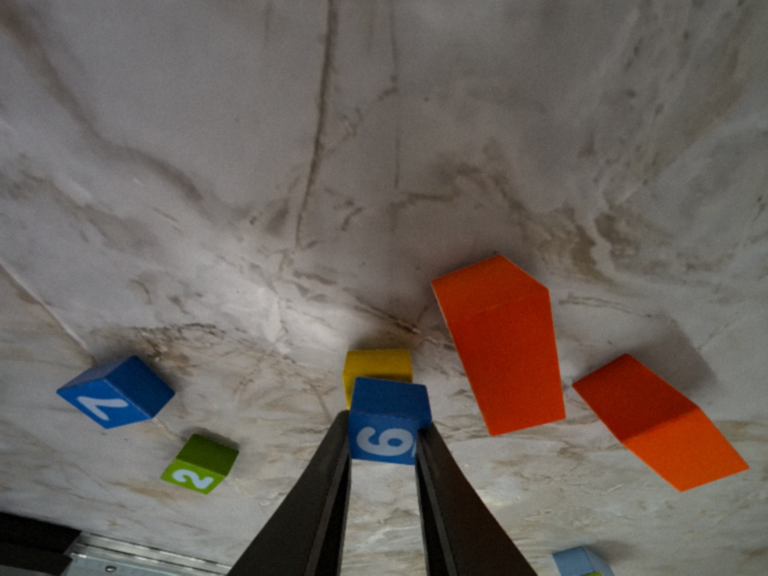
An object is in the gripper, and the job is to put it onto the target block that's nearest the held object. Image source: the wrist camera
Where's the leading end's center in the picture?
(385, 403)
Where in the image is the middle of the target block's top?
(378, 398)
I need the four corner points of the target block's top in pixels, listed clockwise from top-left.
(341, 375), (413, 374), (411, 419), (348, 420)
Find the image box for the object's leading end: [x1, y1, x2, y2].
[349, 374, 427, 429]
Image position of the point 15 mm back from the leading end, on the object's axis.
(385, 440)
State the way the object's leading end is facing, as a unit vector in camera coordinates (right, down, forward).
[0.02, -0.43, 0.90]
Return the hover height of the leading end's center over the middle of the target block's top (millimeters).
3 mm
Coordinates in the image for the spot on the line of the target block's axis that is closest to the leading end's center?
(378, 406)
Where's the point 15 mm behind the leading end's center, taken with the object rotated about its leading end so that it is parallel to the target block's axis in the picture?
(386, 441)
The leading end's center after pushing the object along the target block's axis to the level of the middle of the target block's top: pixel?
(385, 396)
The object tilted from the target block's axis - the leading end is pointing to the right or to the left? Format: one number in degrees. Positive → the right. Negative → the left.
0.8
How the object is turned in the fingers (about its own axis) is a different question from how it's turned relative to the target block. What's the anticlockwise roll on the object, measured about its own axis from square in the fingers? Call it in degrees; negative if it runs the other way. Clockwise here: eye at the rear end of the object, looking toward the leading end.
-9.4
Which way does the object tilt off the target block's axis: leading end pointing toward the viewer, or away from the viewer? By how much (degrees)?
Away, 1.4°
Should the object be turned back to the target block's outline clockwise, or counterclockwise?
counterclockwise
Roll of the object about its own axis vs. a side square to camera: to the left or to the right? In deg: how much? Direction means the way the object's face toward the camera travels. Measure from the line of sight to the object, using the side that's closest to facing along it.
Right, 8.5°
